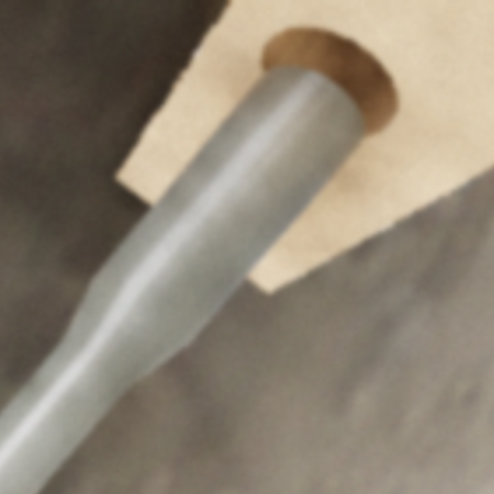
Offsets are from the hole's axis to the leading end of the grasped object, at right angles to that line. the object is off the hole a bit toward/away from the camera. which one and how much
away, 3 mm
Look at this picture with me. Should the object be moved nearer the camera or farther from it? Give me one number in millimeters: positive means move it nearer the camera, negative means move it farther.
+3 mm
